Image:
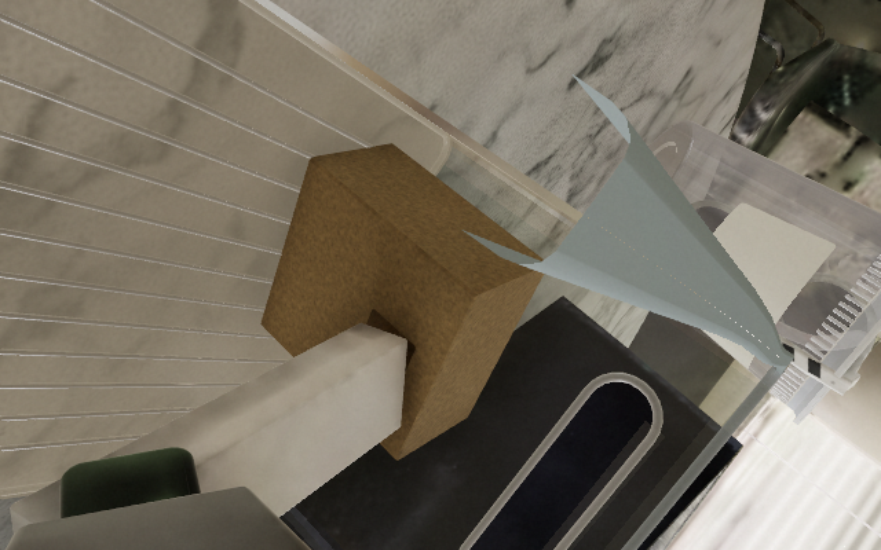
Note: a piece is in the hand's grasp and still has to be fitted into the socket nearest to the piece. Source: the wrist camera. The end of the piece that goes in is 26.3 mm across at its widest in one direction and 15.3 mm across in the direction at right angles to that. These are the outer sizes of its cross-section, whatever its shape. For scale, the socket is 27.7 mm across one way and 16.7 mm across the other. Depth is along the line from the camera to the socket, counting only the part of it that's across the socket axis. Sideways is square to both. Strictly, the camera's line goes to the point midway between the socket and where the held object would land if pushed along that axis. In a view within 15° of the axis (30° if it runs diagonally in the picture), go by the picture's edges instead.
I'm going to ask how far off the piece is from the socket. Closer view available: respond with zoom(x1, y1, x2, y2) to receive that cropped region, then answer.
zoom(60, 100, 510, 550)
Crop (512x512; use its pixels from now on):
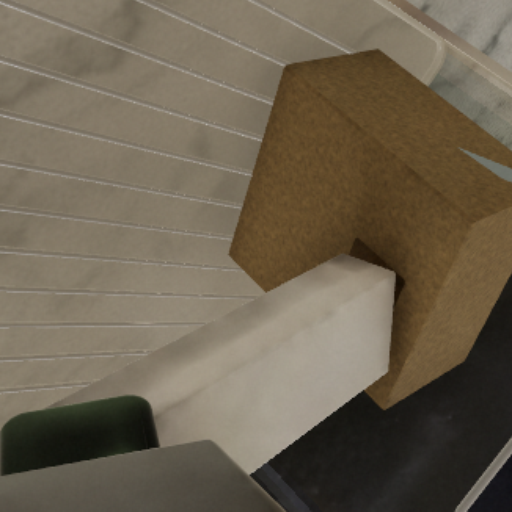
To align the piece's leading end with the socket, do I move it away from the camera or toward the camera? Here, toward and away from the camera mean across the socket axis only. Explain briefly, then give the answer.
Leading end at (366, 312), socket at (362, 301)
Gap along the axis ≈ 2.8 mm
Pushed straight in, it lands at (374, 308)
Its miss has a component of 7.6 px toward the camera
Scale that way ≈ 2.84 px/mm
Offset = 7.6 / 2.84 = 2.7 mm
Answer: Away
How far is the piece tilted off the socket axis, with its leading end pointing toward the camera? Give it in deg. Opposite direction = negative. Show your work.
If it were straight, the piece would be seen about 49° from end-on
It's seen about 43° from end-on
Its back end leans 49 - 43 = 6° toward the camera, so its leading end points away from the camera
Answer: -6
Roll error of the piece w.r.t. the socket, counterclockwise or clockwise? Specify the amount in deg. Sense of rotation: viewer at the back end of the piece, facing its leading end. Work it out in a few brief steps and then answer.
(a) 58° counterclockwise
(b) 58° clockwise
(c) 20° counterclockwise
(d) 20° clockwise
Across its leading end, its midline runs from (362, 360) to (369, 261)
Matched to the socket, that would run from (347, 351) to (385, 270)
So it's rolled about 20° counterclockwise
Answer: c
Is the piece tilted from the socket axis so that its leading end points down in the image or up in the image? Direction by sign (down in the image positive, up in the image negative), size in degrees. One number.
-4
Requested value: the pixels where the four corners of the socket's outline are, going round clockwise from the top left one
(356, 235), (406, 280), (368, 363), (323, 319)
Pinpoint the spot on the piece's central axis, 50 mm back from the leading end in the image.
(209, 410)
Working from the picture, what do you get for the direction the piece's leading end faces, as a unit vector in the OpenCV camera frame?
[0.52, -0.27, 0.81]
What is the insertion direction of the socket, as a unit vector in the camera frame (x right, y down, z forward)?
[0.62, -0.24, 0.74]
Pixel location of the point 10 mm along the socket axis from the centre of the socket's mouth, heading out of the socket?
(332, 315)
